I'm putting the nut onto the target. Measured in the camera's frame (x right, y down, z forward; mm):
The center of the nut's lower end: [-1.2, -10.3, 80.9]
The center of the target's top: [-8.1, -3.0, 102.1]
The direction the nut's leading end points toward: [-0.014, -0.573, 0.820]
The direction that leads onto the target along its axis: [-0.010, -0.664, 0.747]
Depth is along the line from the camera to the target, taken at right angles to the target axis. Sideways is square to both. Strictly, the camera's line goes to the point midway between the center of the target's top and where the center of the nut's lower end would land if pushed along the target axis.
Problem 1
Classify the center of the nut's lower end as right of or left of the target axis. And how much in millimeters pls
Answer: Right, 5.4 mm

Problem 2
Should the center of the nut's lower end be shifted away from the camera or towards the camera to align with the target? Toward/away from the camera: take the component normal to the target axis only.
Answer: Away

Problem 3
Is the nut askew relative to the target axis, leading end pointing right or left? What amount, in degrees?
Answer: 0°

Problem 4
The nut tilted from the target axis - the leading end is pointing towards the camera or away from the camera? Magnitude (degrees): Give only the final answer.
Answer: Away, 7°
